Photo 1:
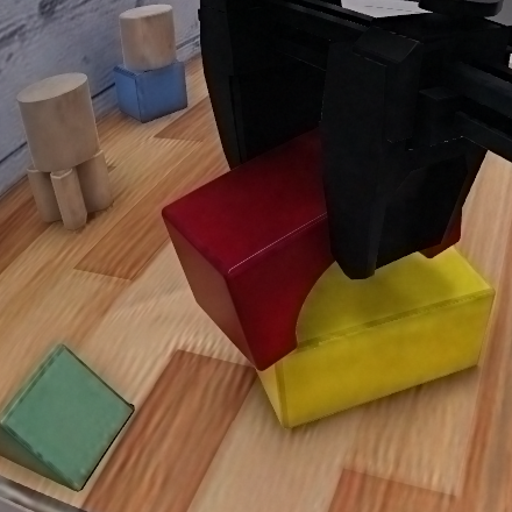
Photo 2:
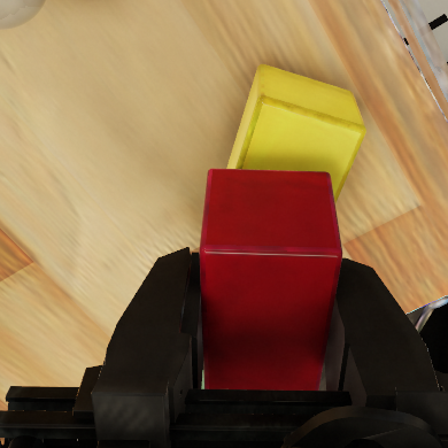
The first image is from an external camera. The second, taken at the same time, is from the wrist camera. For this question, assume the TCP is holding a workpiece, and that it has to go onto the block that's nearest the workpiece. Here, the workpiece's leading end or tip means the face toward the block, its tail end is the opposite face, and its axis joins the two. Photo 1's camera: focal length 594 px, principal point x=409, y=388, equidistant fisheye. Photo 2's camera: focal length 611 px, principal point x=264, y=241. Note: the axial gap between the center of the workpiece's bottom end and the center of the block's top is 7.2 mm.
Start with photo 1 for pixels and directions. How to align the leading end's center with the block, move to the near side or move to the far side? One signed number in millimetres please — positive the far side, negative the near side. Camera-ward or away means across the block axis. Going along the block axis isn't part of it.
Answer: 4
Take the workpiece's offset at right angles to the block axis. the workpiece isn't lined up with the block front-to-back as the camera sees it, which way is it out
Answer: forward, toward the camera
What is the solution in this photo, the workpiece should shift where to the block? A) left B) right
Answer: B
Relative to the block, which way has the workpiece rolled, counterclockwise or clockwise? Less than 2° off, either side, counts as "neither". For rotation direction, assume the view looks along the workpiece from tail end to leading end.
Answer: Counterclockwise
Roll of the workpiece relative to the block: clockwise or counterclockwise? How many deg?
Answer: 15° counterclockwise
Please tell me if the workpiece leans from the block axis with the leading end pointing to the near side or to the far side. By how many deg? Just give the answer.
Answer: 6° to the far side
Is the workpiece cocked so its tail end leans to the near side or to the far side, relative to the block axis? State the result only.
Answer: Near side
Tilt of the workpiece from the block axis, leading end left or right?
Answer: Right
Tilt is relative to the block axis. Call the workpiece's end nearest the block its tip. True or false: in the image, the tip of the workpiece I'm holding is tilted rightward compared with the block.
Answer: True
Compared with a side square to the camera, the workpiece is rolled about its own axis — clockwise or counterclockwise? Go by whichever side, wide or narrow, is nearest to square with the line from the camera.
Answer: Counterclockwise
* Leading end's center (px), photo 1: x=330, y=269
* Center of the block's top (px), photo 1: x=370, y=283
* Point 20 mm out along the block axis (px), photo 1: x=374, y=217
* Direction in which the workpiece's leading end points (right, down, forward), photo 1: [0.02, 0.57, 0.82]
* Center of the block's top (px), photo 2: x=277, y=214
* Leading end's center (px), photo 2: x=263, y=259
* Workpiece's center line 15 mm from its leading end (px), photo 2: x=264, y=300
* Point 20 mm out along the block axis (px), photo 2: x=279, y=254
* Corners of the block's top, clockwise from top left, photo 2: x=258, y=95, x=369, y=128, x=292, y=309, x=198, y=286
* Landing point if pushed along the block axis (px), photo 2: x=263, y=245
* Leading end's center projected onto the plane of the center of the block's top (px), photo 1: x=330, y=292
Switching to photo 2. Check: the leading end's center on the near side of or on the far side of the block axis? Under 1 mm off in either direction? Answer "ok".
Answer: Far side
